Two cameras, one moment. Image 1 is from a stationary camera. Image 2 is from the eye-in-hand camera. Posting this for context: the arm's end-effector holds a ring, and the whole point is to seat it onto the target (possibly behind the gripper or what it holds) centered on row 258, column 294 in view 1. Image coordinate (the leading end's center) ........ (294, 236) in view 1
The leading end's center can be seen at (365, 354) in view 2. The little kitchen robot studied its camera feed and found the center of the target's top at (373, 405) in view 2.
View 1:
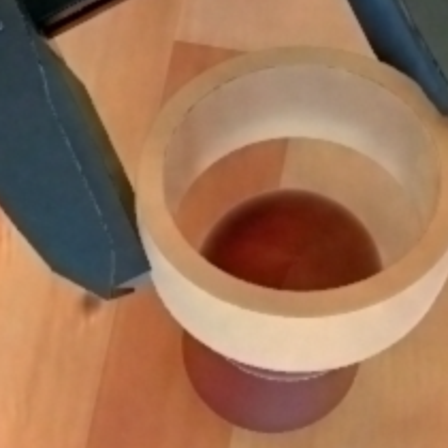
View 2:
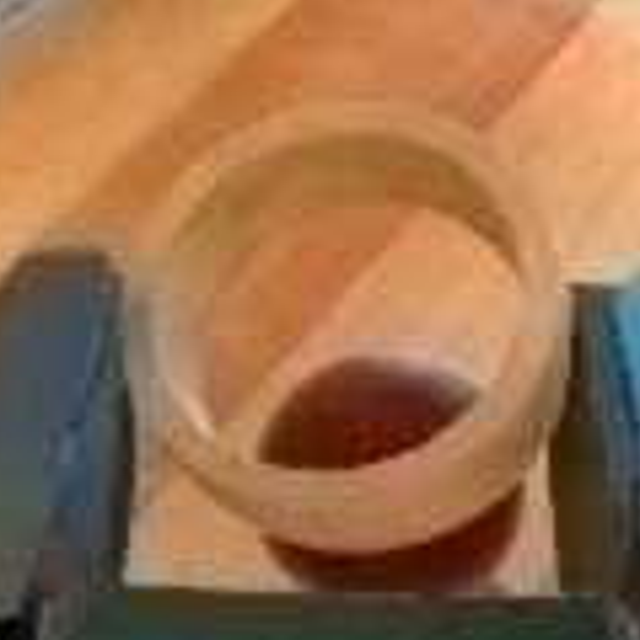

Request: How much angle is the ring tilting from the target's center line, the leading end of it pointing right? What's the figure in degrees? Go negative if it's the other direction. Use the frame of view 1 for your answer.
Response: 5
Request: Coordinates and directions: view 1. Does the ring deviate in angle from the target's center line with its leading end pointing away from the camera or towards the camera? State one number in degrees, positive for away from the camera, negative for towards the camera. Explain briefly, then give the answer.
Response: Leading end at (294, 236)
10 mm back along its center line: (297, 195)
If it were straight, that would be at (300, 215)
The difference has a component of 19.5 px away from the camera
At about 7.55 px/mm, that's 19.5 / 7.55 = 2.6 mm
Its tail end leans asin(2.6 / 10) = 15° that way, so its leading end points towards the camera
Answer: -15
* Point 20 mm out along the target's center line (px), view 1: (304, 218)
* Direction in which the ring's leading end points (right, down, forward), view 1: [0.09, 0.46, 0.88]
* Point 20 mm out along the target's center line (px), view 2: (351, 283)
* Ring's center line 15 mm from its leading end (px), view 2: (333, 293)
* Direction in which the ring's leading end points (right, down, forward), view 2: [0.18, 0.58, 0.79]
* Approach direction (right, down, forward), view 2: [0.10, 0.78, 0.62]
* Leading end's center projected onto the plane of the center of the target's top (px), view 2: (375, 410)
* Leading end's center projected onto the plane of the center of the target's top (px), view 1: (290, 255)
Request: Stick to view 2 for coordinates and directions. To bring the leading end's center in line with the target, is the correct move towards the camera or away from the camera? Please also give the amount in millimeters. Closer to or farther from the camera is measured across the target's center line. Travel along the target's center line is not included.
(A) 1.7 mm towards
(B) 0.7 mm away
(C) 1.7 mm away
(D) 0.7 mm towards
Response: B
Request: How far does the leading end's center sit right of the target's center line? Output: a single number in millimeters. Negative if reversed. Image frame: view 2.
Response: 0.2
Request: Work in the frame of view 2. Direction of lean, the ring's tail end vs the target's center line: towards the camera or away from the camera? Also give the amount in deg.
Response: Towards, 14°
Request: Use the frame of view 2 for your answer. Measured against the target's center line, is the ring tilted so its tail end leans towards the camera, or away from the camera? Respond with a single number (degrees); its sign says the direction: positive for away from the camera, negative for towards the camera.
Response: -14
